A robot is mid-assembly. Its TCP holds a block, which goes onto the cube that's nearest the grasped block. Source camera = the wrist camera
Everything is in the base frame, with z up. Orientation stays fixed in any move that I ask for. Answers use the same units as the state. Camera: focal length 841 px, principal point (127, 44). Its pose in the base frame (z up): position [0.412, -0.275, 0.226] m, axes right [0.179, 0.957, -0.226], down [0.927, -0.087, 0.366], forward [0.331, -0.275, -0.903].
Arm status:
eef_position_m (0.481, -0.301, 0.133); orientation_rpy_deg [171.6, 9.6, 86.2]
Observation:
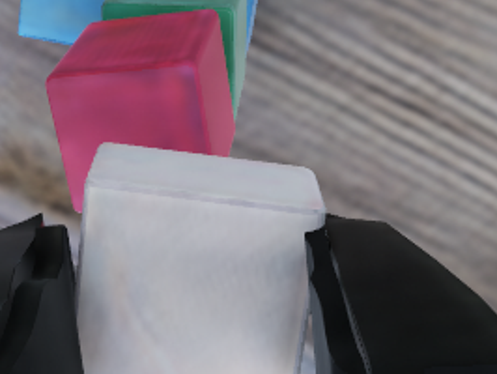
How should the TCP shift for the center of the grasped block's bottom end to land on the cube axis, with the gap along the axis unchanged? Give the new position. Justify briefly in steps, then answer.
Now at (0.481, -0.301, 0.133)
Move by (0.000, -0.018, 0.000)
x: 0.481 + 0.000 = 0.481
y: -0.301 - 0.018 = -0.319
z: 0.133 + 0.000 = 0.133
Answer: (0.481, -0.319, 0.133)
